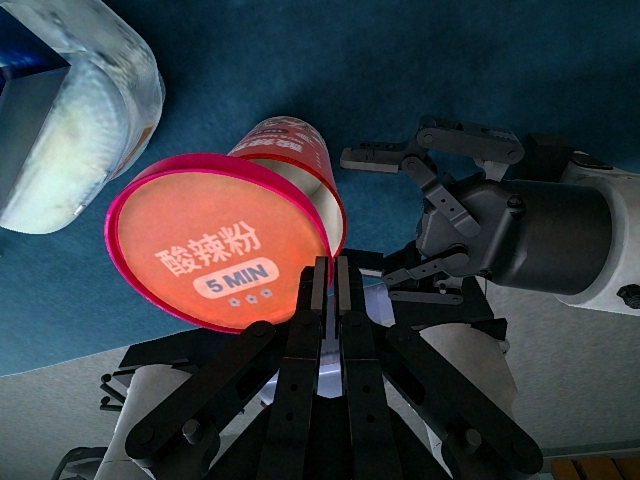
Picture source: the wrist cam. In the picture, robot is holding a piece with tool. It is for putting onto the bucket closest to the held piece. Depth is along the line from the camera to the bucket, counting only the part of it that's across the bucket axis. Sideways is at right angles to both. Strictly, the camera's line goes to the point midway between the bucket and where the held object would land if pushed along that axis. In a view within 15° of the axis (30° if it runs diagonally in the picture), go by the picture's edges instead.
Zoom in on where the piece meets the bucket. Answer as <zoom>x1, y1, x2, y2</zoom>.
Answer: <zoom>90, 20, 440, 370</zoom>
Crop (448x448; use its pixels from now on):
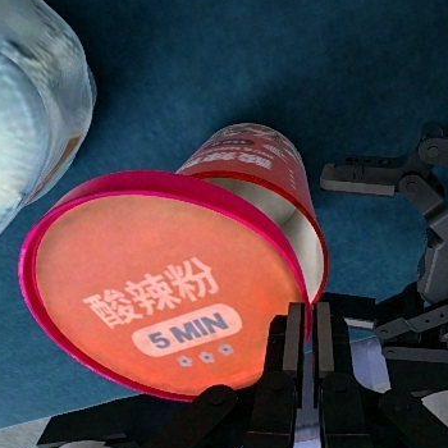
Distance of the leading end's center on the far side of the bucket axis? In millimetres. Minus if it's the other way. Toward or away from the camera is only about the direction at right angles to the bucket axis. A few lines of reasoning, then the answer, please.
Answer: Leading end at [178, 298], bucket at [228, 269]
Gap along the axis ≈ 40.2 mm
Pushed straight on, it lands at [196, 247]
Its miss has a component of 11.6 px to the near side
Scale that way ≈ 1.46 px/mm
Offset = 11.6 / 1.46 = 7.9 mm
Answer: -7.9
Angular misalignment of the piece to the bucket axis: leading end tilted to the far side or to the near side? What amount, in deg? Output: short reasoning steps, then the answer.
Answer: If it were straight, the piece would be seen about 44° from end-on
It's seen about 44° from end-on
Its tail end leans 44 - 44 = 0°
Answer: 0 degrees
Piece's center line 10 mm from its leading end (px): [172, 313]
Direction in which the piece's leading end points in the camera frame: [0.02, -0.62, 0.79]
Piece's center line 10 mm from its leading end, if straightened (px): [172, 313]
